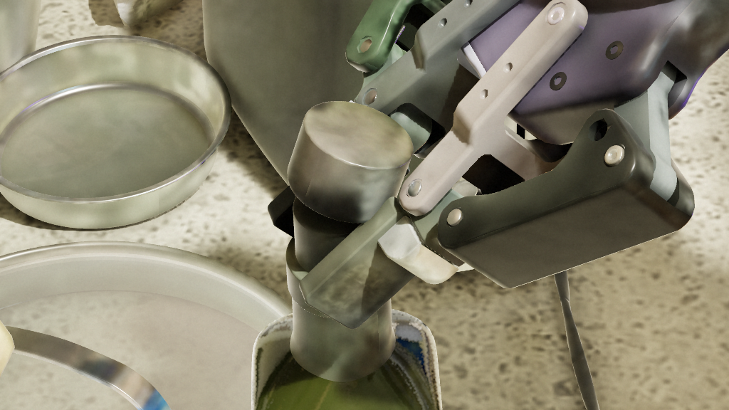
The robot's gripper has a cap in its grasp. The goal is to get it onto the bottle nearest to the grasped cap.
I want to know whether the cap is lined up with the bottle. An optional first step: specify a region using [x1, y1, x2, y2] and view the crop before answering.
[230, 90, 400, 260]
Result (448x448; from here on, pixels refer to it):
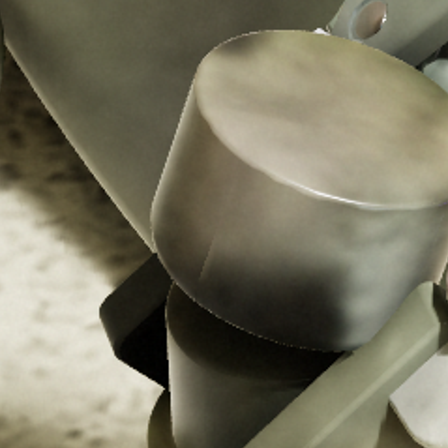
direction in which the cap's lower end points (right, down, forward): [-0.29, 0.78, 0.55]
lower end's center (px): [288, 264]
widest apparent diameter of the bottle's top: 240 px
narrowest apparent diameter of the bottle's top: 160 px
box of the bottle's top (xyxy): [165, 223, 403, 383]
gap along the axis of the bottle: 6 mm
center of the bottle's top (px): [284, 301]

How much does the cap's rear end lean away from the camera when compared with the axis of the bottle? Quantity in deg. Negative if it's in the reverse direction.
+6

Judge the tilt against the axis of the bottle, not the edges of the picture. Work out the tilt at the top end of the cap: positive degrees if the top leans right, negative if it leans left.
+18°

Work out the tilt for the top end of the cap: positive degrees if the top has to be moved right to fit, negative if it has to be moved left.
-18°
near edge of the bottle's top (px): [287, 384]
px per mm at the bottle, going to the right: 9.7

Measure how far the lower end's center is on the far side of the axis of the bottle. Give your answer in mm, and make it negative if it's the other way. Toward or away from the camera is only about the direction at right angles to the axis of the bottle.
-1
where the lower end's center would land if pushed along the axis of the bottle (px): [289, 305]
